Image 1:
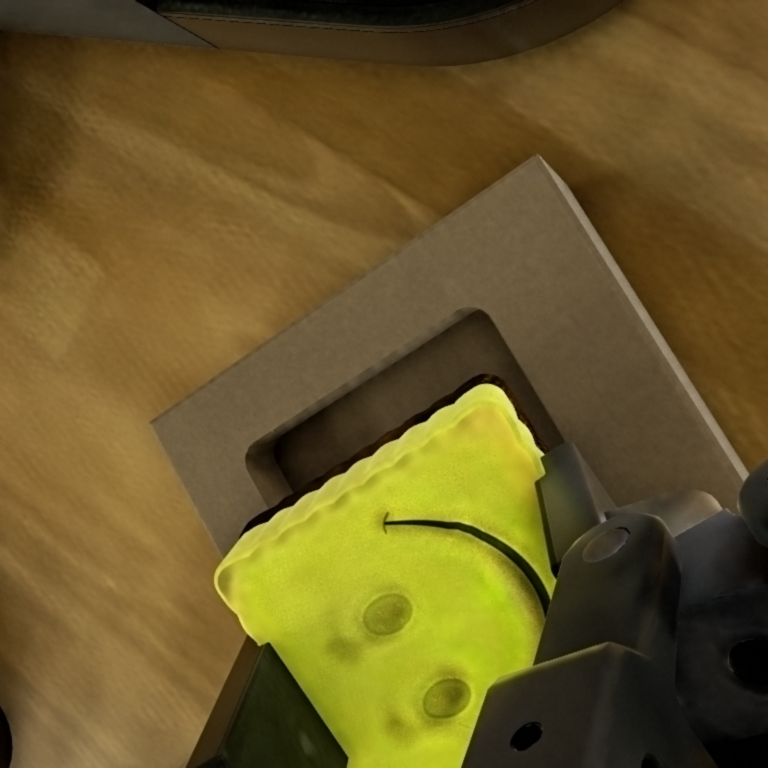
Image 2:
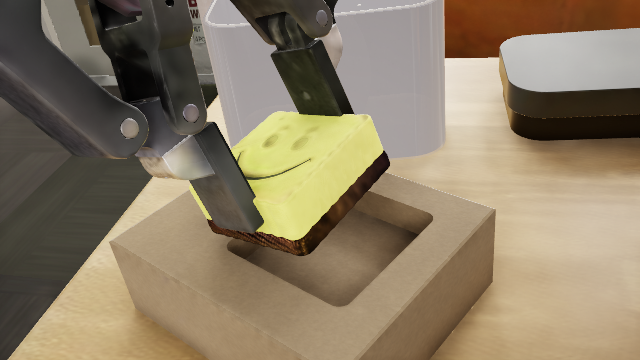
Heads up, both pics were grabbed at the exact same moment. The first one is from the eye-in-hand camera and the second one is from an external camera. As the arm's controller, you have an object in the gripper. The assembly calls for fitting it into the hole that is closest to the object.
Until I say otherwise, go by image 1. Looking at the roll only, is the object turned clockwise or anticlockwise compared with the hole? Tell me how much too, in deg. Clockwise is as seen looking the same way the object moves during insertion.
anticlockwise, 1°

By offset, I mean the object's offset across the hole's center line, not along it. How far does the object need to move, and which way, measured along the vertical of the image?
8 mm toward the top

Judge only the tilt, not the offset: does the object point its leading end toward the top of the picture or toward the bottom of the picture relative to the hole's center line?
up

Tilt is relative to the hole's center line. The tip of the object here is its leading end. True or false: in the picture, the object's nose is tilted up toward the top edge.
True
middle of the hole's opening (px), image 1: (428, 513)
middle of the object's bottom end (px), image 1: (448, 576)
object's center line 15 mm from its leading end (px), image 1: (444, 614)
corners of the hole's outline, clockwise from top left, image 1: (237, 452), (478, 296), (651, 584), (382, 716)
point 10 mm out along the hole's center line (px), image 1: (412, 525)
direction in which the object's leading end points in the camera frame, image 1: [0.11, -0.17, 0.98]
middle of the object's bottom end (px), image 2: (300, 198)
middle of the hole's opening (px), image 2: (329, 231)
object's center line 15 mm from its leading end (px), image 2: (283, 165)
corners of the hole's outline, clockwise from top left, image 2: (221, 247), (319, 172), (437, 216), (342, 310)
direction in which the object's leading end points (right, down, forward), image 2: [0.37, 0.79, 0.49]
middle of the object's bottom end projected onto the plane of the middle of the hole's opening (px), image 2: (304, 225)
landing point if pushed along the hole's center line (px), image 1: (467, 557)

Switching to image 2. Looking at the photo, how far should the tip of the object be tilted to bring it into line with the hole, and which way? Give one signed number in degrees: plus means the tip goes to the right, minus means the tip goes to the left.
-14°

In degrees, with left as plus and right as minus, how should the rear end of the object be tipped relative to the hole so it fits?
-14°

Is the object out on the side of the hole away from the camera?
Yes

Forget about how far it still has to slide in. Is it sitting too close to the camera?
No
